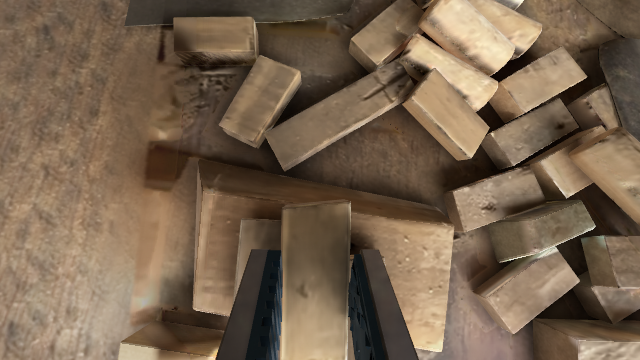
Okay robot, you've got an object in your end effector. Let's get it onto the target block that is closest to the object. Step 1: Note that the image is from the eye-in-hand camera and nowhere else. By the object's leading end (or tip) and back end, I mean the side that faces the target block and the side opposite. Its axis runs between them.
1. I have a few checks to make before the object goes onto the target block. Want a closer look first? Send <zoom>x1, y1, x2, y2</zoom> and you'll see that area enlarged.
<zoom>160, 70, 450, 360</zoom>
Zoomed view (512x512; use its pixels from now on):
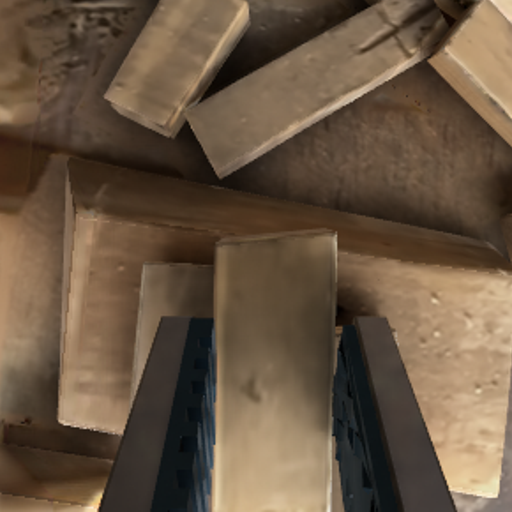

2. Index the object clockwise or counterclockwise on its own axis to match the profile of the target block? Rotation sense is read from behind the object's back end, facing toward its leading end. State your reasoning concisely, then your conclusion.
Across its leading end, its midline runs from (218, 351) to (325, 352)
Matched to the target block, that would run from (218, 350) to (325, 354)
So it's rolled about 2° counterclockwise
=> Clockwise

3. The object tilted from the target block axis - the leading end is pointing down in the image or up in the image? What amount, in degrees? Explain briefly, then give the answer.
Leading end at (272, 352)
10 mm back along its center line: (273, 371)
If it were straight, that would be at (272, 362)
The difference has a component of 8.5 px down in the image
At about 5.58 px/mm, that's 8.5 / 5.58 = 1.5 mm
Its back end leans asin(1.5 / 10) = 9° that way, so its leading end points up in the image
=> 9 deg up

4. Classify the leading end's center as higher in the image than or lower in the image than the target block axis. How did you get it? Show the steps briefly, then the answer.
Leading end at (272, 352), target block at (186, 362)
Gap along the axis ≈ 6.0 mm
Pushed straight on, it lands at (272, 347)
Its miss has a component of 15.0 px up in the image
Scale that way ≈ 4.65 px/mm
Offset = 15.0 / 4.65 = 3.2 mm
=> Higher

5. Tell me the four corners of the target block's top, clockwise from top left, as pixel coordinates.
(141, 260), (247, 265), (235, 473), (119, 468)

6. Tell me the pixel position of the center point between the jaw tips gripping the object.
(273, 365)

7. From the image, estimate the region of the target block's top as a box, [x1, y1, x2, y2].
[119, 260, 247, 473]

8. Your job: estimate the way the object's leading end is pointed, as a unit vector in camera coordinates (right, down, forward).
[-0.04, 0.02, 1.00]

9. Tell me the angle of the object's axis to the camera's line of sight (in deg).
20

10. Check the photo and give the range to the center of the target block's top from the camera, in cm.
10.4 cm
